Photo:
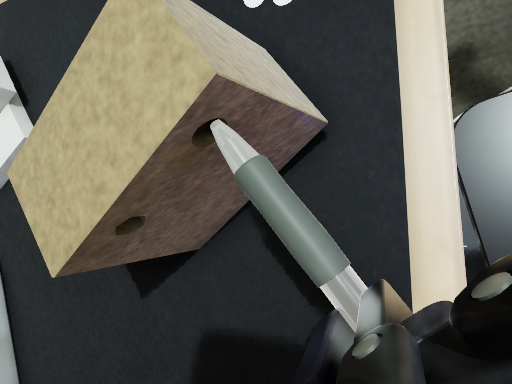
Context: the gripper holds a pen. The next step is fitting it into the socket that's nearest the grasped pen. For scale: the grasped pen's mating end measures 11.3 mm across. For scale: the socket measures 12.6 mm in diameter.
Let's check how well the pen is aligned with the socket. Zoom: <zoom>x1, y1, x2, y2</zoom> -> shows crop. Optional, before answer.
<zoom>130, 60, 320, 250</zoom>
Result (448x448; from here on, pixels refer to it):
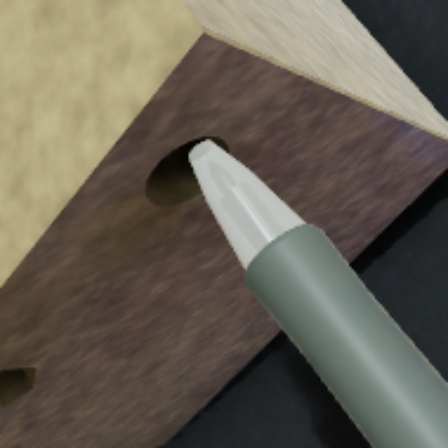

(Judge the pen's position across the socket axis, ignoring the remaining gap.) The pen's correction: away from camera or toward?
Away from the camera.

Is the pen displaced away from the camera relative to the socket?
No

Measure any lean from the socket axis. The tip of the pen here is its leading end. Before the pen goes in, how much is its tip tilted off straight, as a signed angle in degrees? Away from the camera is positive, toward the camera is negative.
-5.7°

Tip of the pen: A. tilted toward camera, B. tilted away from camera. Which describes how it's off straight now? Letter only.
A

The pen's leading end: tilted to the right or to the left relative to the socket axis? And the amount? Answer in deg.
1.6 deg left

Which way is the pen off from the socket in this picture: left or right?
right

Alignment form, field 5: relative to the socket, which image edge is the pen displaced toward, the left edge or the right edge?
Right edge

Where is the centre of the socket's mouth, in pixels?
[188, 172]

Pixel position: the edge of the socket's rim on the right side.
[227, 144]

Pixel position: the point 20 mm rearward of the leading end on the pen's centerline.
[293, 270]

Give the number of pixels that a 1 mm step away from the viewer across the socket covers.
4.0

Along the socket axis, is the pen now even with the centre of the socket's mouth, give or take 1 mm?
Yes

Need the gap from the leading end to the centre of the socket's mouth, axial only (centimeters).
0.05

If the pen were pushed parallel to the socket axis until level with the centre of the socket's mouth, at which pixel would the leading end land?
[198, 147]

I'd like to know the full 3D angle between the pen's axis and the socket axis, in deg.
5.9
